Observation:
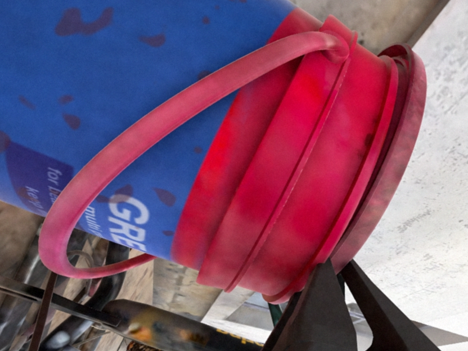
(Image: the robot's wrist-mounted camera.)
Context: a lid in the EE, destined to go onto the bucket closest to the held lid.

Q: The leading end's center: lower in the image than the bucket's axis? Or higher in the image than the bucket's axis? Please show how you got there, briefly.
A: Leading end at [329, 159], bucket at [321, 174]
Gap along the axis ≈ 3.5 mm
Pushed straight on, it lands at [326, 157]
Its miss has a component of 17.9 px up in the image
Scale that way ≈ 1.16 px/mm
Offset = 17.9 / 1.16 = 15.4 mm
So: higher
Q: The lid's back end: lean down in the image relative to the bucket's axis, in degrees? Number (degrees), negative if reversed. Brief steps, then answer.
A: Leading end at [329, 159]
10 mm back along its center line: [339, 164]
If it were straight, that would be at [339, 164]
The difference has a component of 0.2 px up in the image
At about 1.11 px/mm, that's 0.2 / 1.11 = 0.2 mm
Its back end leans asin(0.2 / 10) = 1° that way, so its leading end points down in the image
So: -1
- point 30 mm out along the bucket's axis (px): [351, 189]
